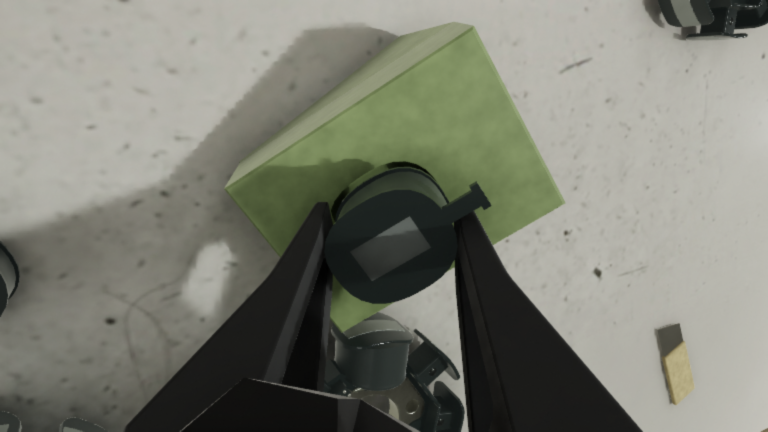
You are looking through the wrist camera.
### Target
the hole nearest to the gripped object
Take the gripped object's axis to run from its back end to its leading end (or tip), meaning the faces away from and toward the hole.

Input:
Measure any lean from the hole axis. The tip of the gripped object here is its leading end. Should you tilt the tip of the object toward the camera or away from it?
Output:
toward

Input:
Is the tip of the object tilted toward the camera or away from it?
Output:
away

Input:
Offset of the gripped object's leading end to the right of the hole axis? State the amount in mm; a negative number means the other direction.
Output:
1

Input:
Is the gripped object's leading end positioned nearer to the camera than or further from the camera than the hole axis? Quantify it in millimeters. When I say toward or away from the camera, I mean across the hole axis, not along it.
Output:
4 mm nearer

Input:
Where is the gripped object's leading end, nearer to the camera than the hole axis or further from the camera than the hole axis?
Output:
Nearer

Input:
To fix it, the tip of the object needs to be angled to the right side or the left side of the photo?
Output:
It needs to be angled to the left side.

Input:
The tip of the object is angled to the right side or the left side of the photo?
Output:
It is angled to the right side.
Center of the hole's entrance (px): [389, 216]
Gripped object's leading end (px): [393, 219]
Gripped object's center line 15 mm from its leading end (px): [391, 240]
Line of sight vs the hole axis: 23°
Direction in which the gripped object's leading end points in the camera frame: [0.06, -0.36, 0.93]
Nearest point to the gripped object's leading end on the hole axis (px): [393, 233]
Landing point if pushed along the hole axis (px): [389, 203]
